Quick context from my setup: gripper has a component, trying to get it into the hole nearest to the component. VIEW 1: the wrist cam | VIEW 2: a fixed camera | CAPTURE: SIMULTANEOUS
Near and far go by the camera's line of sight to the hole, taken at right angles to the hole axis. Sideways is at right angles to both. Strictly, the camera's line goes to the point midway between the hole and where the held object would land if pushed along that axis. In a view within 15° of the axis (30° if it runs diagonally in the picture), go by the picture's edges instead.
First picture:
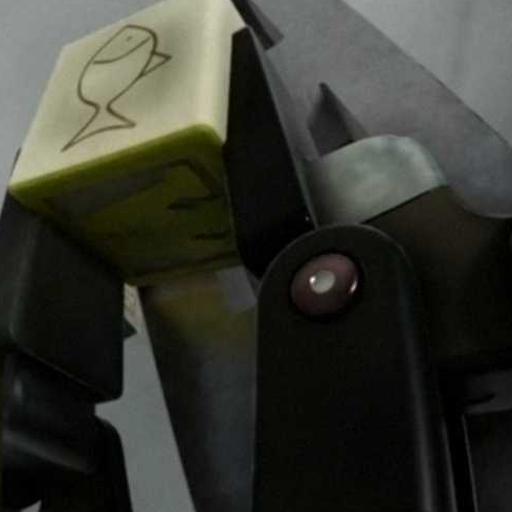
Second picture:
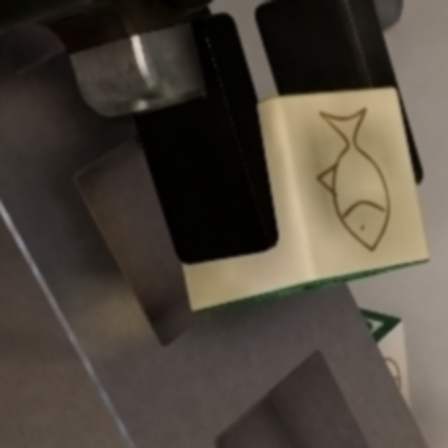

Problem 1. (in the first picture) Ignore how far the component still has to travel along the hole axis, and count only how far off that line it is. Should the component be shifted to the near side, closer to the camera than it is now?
Yes
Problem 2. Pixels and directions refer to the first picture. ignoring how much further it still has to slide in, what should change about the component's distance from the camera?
make it closer
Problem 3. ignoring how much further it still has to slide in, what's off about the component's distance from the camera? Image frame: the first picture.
it's too far
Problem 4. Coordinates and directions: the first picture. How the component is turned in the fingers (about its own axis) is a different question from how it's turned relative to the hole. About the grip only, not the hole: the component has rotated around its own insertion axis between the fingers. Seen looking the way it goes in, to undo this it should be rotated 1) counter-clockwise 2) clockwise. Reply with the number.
1
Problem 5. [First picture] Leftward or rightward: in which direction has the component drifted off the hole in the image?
Leftward
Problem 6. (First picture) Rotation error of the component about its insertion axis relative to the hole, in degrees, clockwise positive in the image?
+21
